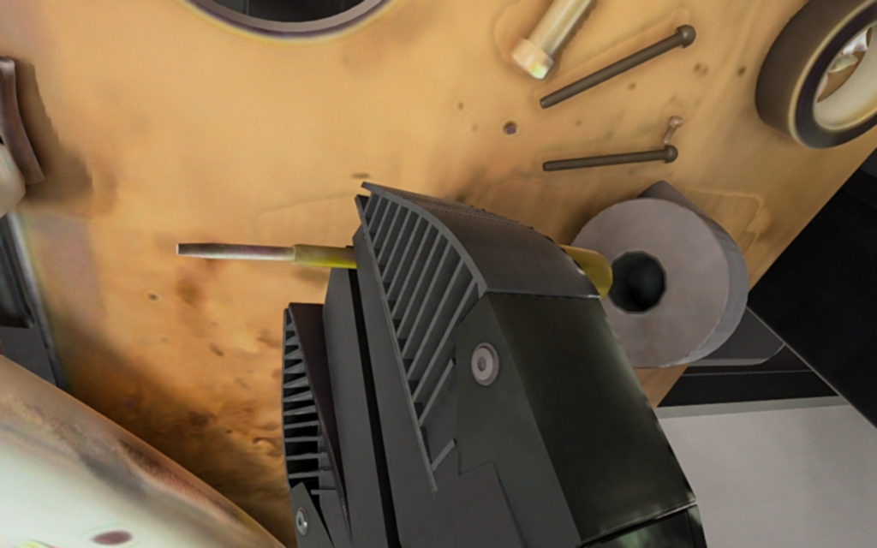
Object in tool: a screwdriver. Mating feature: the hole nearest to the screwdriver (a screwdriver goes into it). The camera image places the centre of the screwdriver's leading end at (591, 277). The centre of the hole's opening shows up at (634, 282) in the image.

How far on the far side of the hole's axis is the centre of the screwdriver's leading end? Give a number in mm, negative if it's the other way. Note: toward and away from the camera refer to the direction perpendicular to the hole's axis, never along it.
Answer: 4.4

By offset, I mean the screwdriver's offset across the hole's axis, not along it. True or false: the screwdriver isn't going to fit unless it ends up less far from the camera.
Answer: True

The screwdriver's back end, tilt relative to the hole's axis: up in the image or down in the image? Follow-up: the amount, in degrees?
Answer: 1° down

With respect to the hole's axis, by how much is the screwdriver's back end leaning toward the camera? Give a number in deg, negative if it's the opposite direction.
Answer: -7

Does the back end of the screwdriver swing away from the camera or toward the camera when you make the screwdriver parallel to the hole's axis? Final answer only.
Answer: Toward
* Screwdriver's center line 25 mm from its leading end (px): (541, 273)
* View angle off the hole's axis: 25°
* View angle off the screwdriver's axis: 36°
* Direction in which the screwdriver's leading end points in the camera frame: [0.79, 0.05, 0.61]
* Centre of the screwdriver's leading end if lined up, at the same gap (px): (603, 278)
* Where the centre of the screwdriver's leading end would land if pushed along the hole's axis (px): (623, 281)
